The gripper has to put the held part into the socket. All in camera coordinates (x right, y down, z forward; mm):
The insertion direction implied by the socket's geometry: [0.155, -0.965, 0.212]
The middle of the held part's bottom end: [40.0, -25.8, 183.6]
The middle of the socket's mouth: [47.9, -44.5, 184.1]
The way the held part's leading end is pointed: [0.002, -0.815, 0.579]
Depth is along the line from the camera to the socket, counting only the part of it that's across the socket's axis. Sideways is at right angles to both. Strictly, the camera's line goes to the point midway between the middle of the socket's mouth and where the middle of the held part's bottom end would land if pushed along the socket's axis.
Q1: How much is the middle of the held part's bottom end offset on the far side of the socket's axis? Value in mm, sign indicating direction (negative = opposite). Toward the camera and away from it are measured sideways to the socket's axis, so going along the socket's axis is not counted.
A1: 2.6

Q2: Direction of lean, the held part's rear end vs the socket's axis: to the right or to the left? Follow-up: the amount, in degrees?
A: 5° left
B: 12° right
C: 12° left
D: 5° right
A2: B

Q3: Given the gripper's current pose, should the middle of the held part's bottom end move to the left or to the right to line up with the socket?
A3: Right

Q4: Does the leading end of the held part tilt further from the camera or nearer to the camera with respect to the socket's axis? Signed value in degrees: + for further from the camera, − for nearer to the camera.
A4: 22
